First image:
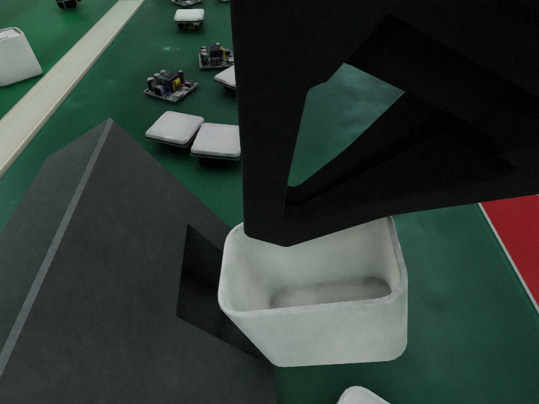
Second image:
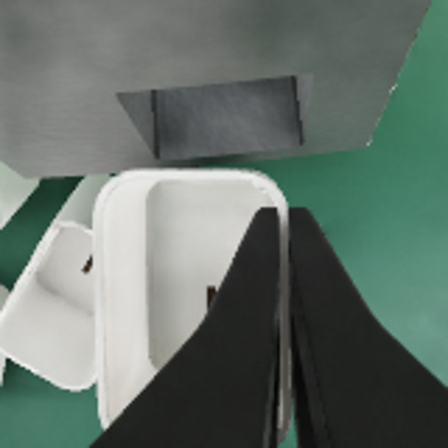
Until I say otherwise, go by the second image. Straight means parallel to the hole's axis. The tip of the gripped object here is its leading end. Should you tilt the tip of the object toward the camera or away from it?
away
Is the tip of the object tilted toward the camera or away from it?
toward
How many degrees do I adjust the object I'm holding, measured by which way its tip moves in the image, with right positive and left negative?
-4.9°
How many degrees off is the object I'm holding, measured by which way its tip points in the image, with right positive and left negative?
4.9°
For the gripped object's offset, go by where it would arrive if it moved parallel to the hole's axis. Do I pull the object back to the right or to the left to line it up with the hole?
right
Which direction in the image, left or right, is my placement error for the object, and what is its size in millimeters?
Left, 4.6 mm
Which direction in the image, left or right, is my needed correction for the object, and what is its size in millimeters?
Right, 4.6 mm
